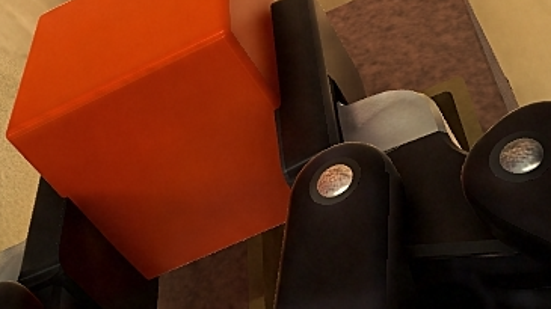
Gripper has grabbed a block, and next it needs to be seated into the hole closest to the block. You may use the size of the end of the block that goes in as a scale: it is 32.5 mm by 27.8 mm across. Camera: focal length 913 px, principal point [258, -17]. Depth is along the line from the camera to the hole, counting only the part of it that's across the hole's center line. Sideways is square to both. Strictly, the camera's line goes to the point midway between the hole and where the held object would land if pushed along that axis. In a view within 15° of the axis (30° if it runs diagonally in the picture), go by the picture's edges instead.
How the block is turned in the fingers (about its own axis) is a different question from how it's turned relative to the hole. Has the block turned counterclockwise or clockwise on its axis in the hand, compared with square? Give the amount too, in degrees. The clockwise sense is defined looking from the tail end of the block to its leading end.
counterclockwise, 1 degree
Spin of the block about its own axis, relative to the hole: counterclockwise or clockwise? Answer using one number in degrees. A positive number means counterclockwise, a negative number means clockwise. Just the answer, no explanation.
1
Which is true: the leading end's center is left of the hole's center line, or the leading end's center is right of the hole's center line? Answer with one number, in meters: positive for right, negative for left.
-0.014
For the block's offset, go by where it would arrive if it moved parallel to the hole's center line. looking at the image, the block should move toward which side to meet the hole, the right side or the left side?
the right side
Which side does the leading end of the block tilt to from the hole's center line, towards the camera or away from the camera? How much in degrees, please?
towards, 1 degree
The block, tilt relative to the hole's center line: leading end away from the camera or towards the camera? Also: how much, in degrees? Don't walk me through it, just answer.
towards, 1 degree
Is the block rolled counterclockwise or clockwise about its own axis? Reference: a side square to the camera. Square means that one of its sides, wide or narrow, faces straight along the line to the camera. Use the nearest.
clockwise
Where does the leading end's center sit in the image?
[239, 174]
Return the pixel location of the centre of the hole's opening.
[363, 197]
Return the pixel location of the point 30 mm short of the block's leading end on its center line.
[130, 34]
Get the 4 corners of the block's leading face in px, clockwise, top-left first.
[152, 154], [325, 75], [347, 200], [142, 286]
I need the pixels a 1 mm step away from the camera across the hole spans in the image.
4.5
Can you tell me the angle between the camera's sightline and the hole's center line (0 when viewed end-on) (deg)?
46 degrees
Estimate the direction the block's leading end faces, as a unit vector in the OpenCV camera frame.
[0.48, 0.74, 0.48]
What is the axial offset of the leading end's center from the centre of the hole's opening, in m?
0.018 m
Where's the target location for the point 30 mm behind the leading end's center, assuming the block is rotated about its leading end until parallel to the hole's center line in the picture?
[133, 35]
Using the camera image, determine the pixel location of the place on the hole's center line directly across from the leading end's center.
[315, 124]
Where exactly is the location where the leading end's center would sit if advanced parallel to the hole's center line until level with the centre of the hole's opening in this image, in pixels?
[291, 244]
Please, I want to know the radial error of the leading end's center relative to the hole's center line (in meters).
0.014 m
